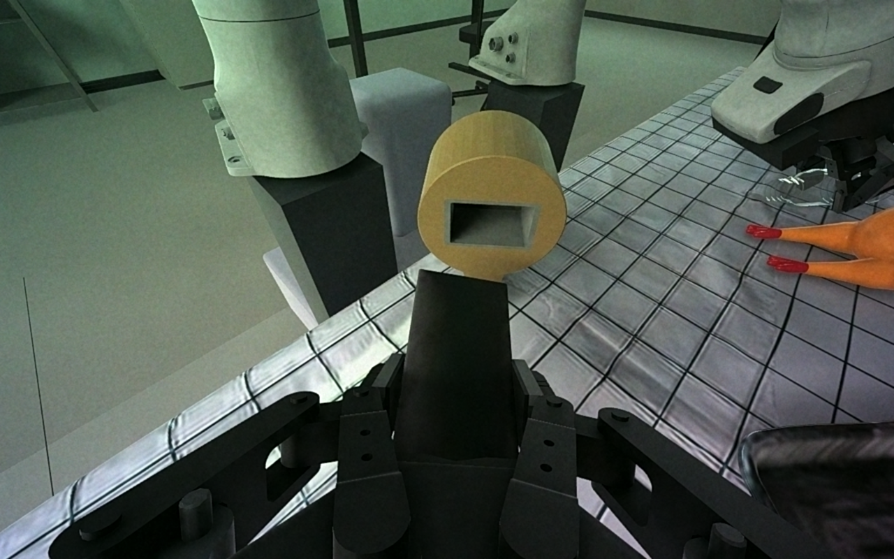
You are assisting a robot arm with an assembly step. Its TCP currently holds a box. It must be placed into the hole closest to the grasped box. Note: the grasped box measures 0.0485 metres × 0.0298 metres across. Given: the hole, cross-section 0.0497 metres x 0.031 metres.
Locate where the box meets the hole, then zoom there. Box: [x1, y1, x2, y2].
[270, 149, 680, 559]
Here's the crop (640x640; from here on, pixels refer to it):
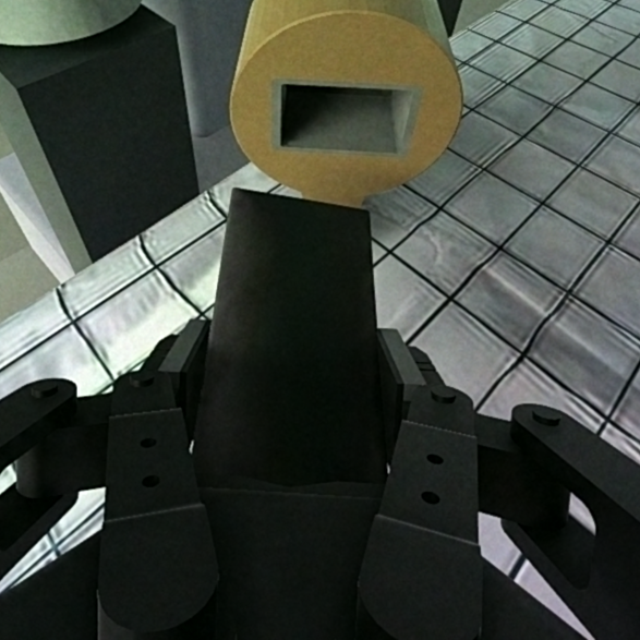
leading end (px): [294, 223]
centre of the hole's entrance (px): [343, 120]
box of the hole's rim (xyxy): [279, 83, 415, 153]
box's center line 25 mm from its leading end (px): [291, 282]
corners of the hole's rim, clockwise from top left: [281, 83], [415, 90], [399, 153], [279, 146]
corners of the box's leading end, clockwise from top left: [232, 184], [371, 208], [347, 257], [223, 238]
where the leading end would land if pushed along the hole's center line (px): [299, 146]
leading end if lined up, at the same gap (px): [345, 198]
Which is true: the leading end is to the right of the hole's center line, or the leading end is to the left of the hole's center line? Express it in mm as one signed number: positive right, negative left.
-17.6
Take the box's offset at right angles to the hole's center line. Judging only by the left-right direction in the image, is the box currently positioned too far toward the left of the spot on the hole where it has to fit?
Yes
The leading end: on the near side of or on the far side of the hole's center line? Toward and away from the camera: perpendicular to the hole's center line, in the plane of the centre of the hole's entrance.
far side
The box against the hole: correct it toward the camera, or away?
toward the camera
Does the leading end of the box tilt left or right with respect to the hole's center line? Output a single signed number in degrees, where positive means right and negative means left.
-1
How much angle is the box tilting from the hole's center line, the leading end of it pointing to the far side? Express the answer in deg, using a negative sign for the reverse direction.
-1
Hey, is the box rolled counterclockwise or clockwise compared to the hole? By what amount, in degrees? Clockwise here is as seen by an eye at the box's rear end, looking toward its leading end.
clockwise, 9°
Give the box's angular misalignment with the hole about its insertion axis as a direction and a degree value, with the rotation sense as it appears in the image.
clockwise 9 deg
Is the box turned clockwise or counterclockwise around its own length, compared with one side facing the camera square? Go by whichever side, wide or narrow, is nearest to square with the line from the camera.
clockwise
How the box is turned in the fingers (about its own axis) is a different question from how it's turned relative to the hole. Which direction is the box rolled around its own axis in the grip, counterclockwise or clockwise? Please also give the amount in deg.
clockwise, 10°
